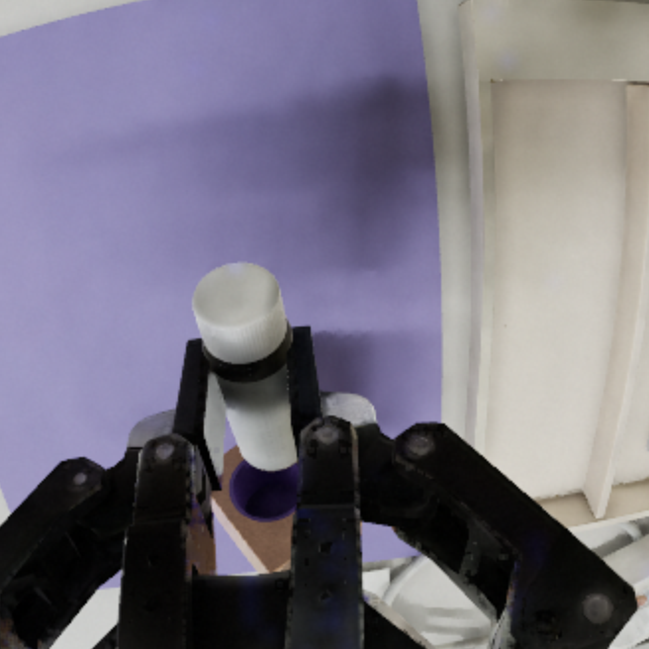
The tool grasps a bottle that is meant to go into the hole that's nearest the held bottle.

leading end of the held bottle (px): (274, 441)
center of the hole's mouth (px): (268, 485)
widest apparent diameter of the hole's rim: 71 px
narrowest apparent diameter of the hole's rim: 63 px
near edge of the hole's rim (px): (276, 516)
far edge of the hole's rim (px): (260, 455)
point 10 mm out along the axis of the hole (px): (264, 474)
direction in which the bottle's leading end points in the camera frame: [0.17, 0.59, 0.79]
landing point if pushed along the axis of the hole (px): (283, 480)

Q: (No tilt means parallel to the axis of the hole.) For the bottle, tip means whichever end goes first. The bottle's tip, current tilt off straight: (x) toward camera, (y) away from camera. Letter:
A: y

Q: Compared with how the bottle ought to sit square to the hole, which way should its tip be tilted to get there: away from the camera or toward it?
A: Toward it
